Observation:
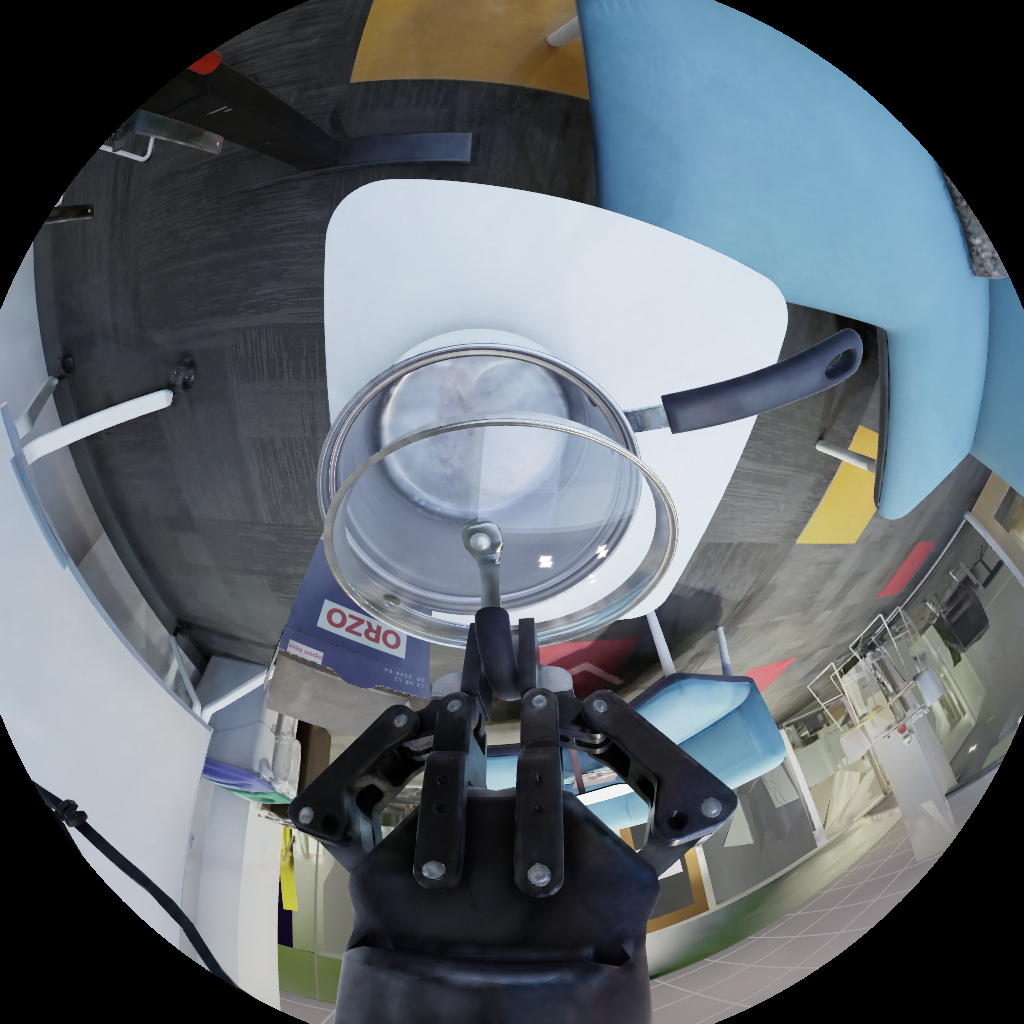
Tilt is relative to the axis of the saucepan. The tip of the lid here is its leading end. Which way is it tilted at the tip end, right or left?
right
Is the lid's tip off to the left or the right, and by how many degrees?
The right, 3°
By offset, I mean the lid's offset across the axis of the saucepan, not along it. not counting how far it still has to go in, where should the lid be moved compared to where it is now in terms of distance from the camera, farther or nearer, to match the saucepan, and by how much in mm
nearer, 8 mm
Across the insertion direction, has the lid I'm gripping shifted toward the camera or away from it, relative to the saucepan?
It has shifted away from the camera.
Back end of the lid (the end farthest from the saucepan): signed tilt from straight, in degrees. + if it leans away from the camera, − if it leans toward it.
7°
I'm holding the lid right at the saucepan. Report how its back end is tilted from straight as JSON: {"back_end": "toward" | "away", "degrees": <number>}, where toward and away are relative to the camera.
{"back_end": "away", "degrees": 7}
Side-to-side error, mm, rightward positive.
9 mm
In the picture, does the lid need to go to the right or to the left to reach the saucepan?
It needs to go to the left.
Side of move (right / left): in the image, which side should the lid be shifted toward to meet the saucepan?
Left
